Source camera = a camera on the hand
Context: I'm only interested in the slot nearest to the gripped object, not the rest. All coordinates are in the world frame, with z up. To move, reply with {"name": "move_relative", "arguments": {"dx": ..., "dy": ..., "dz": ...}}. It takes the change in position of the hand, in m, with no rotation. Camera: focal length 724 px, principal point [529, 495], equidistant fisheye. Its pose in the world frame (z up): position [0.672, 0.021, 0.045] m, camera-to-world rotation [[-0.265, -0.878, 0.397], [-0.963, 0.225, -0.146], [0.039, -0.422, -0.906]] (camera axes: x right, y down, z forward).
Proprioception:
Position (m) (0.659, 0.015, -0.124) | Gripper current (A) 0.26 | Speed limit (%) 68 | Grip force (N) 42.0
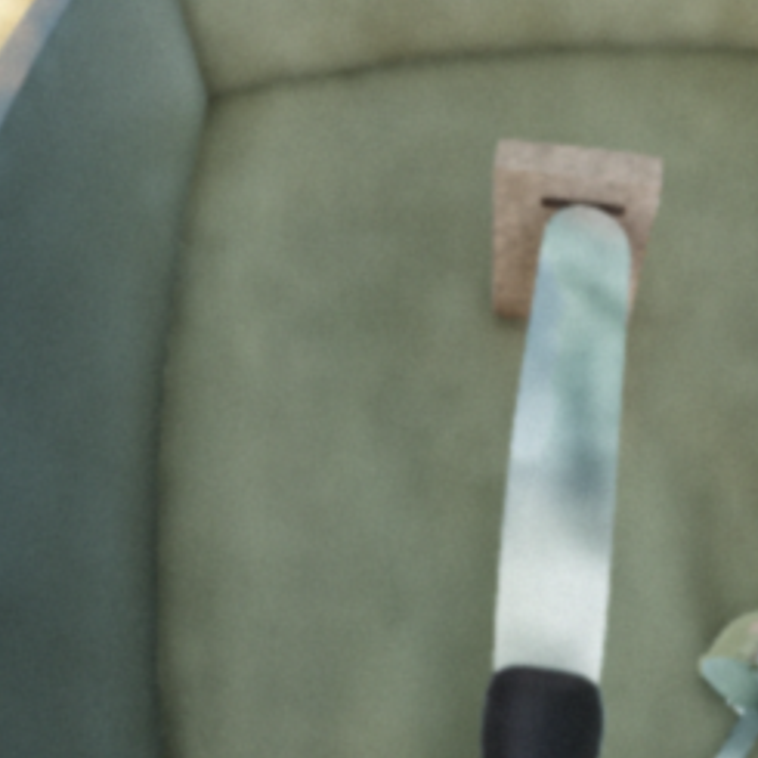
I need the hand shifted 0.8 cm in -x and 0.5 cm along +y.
{"name": "move_relative", "arguments": {"dx": -0.008, "dy": 0.005, "dz": 0.000}}
